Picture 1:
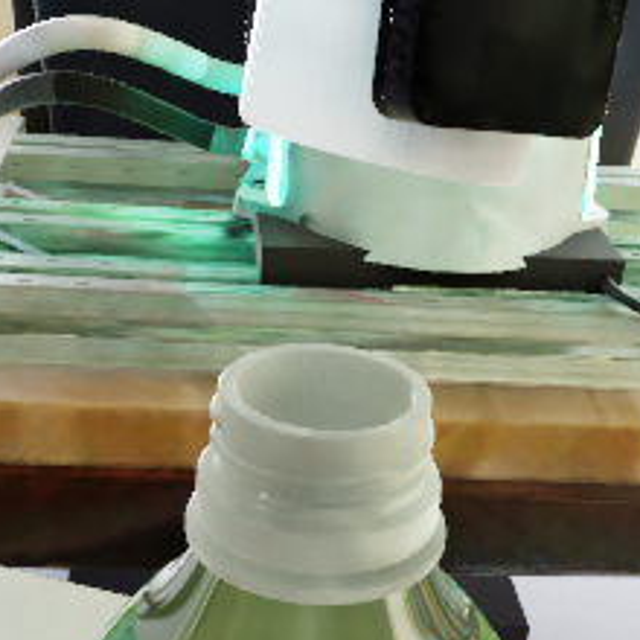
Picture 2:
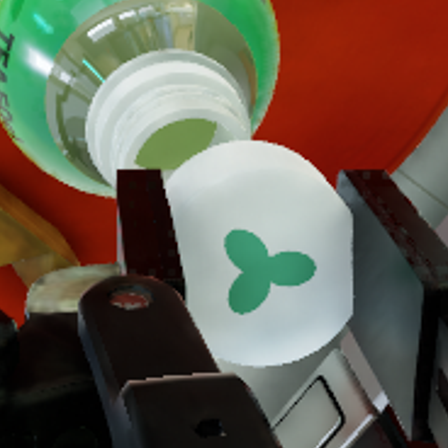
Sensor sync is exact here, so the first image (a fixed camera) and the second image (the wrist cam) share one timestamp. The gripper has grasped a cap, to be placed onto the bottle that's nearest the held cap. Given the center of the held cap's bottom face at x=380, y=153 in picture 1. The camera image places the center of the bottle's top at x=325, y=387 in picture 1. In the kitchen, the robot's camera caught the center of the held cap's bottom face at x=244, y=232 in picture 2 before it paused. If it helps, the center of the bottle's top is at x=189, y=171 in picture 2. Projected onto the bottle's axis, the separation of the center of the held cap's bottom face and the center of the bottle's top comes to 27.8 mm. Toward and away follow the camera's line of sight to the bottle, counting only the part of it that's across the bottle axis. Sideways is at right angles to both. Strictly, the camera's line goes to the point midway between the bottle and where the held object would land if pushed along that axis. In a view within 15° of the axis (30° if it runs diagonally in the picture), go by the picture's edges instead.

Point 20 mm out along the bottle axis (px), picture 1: x=336, y=220
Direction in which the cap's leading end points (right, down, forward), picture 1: [-0.22, 0.90, 0.37]
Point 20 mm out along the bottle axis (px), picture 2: x=216, y=227
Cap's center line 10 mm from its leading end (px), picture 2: x=255, y=254
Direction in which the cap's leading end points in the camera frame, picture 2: [-0.02, -0.11, 0.99]
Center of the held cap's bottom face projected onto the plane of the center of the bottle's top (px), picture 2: x=202, y=153
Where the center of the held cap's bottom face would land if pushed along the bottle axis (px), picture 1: x=360, y=392
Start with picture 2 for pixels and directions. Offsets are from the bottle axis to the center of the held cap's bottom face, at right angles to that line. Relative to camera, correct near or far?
Far
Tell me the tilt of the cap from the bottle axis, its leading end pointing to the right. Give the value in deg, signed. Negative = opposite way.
1
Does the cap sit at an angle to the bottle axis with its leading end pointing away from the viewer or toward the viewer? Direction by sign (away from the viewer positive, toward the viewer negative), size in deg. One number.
13
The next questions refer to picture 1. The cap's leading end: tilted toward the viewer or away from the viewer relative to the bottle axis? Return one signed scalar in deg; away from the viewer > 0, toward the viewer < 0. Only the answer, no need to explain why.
-11
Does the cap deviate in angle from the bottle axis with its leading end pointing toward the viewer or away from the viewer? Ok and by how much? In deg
11° toward
